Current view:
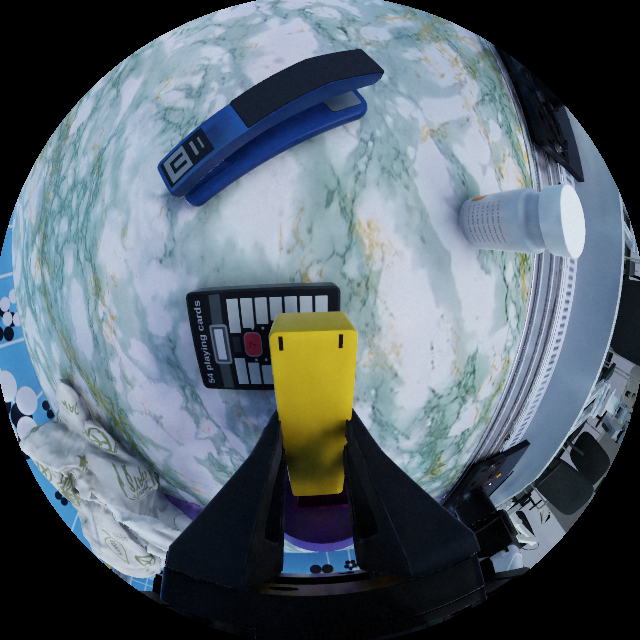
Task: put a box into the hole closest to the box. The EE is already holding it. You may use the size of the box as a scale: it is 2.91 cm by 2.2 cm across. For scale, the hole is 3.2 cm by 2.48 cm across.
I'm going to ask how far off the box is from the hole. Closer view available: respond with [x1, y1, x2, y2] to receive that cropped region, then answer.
[220, 320, 440, 540]
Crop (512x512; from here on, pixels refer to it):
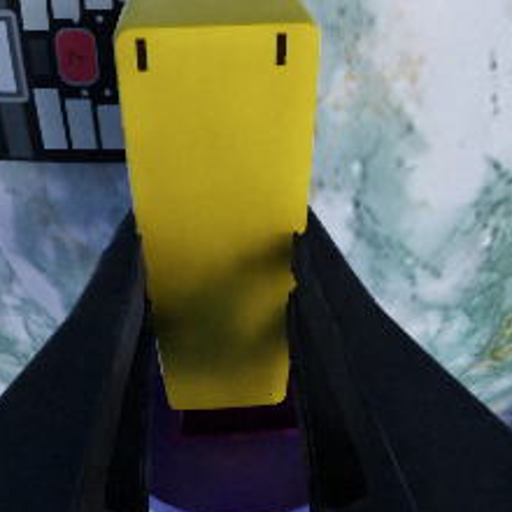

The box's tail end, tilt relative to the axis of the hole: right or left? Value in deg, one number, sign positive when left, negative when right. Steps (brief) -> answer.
Leading end at [224, 375]
50 mm back along its center line: [220, 253]
If it were straight, that would be at [219, 250]
The difference has a component of 1.2 px right
At about 4.94 px/mm, that's 1.2 / 4.94 = 0.2 mm
Its tail end leans asin(0.2 / 50) = 0° that way
Final answer: 0

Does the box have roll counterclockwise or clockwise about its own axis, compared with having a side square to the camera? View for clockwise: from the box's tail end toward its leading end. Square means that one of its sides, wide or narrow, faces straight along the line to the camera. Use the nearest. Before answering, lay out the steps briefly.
Across its leading end, its midline runs from [169, 377] to [278, 371]
Square to the camera, that would run from [170, 376] to [278, 373]
So it's rolled about 3° counterclockwise
Final answer: Counterclockwise

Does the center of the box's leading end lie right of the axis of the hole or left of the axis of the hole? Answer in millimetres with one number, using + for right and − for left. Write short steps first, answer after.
Leading end at [224, 375], hole at [239, 394]
Gap along the axis ≈ 6.1 mm
Pushed straight in, it lands at [224, 386]
Its miss has a component of 13.9 px left
Scale that way ≈ 3.73 px/mm
Offset = 13.9 / 3.73 = 3.7 mm
Final answer: -3.7

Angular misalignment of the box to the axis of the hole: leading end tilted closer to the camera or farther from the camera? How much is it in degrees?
1° farther
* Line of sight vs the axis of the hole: 30°
